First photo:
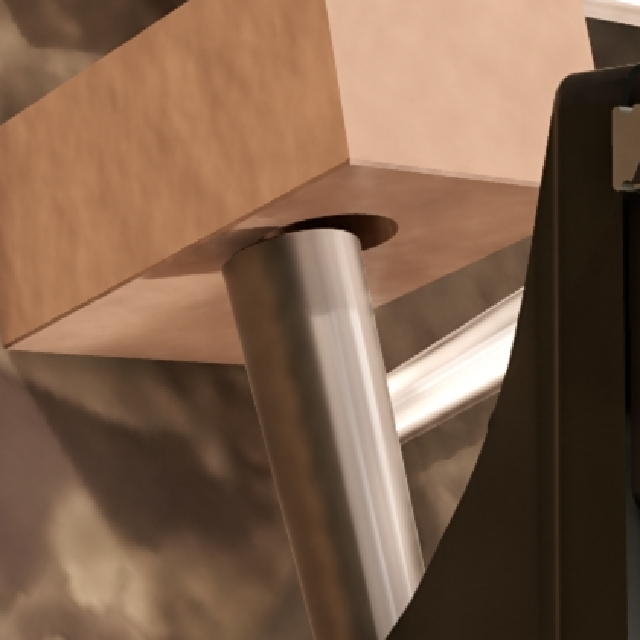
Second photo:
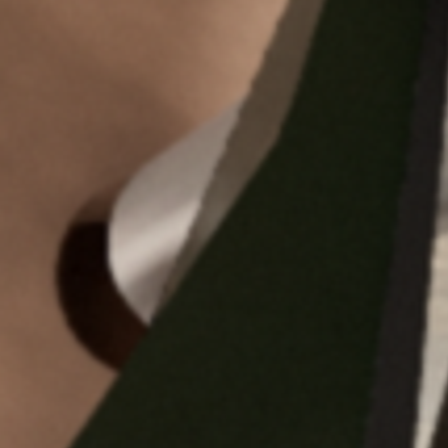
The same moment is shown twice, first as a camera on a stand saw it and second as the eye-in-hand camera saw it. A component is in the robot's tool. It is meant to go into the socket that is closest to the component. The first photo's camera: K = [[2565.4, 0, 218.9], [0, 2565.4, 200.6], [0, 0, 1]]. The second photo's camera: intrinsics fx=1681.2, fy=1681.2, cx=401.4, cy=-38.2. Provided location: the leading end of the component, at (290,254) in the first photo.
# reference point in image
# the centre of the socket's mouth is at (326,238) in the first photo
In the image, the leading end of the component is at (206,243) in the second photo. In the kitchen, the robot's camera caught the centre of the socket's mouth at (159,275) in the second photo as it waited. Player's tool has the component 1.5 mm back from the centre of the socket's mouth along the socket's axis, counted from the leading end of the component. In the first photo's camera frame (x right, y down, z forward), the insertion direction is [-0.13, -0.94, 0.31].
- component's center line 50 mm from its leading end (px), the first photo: (364,583)
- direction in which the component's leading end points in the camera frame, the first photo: [-0.20, -0.92, 0.33]
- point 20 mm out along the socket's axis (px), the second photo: (216,237)
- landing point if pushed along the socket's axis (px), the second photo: (202,246)
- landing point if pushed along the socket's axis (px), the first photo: (288,244)
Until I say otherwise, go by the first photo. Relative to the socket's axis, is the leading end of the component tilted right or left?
left
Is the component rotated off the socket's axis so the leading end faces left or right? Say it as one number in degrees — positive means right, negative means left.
-4
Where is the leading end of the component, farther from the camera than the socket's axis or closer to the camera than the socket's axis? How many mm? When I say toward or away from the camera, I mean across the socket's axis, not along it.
farther, 0.3 mm
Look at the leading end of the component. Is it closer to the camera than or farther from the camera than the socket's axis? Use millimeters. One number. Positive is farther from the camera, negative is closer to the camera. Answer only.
0.3
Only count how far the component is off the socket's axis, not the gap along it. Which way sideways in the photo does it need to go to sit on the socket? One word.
right
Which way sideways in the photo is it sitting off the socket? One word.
left
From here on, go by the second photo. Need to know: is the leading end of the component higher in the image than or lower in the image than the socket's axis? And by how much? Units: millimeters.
higher, 3.4 mm
